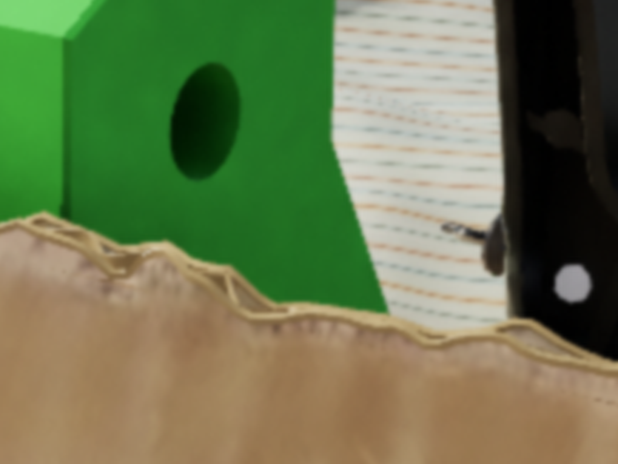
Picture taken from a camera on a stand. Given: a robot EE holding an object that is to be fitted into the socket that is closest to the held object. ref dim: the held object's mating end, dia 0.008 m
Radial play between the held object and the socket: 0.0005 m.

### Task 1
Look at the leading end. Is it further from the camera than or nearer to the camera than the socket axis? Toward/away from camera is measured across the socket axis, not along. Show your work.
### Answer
Leading end at (442, 225), socket at (205, 121)
Gap along the axis ≈ 27.0 mm
Pushed straight in, it lands at (144, 163)
Its miss has a component of 51.5 px nearer to the camera
Scale that way ≈ 7.66 px/mm
Offset = 51.5 / 7.66 = 6.7 mm
Final answer: nearer
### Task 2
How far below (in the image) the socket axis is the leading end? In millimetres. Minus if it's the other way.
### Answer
+4.0
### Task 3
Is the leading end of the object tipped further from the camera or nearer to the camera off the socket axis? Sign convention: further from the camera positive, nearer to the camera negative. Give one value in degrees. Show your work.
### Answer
If it were straight, the object would be seen about 57° from end-on
It's seen about 58° from end-on
Its rear end leans 58 - 57 = 1° further from the camera, so its leading end points nearer to the camera
Final answer: -1
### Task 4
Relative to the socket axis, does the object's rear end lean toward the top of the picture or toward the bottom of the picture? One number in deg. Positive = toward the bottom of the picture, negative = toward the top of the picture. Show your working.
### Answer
Leading end at (442, 225)
10 mm back along its center line: (556, 259)
If it were straight, that would be at (558, 250)
The difference has a component of 10.0 px toward the bottom of the picture
At about 14.01 px/mm, that's 10.0 / 14.01 = 0.7 mm
Its rear end leans asin(0.7 / 10) = 4° that way, so its leading end points toward the top of the picture
Final answer: +4
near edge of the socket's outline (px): (171, 114)
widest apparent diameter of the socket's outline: 120 px
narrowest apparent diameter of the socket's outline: 68 px
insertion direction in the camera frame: [-0.78, -0.19, 0.60]
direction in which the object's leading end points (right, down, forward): [-0.77, -0.26, 0.58]
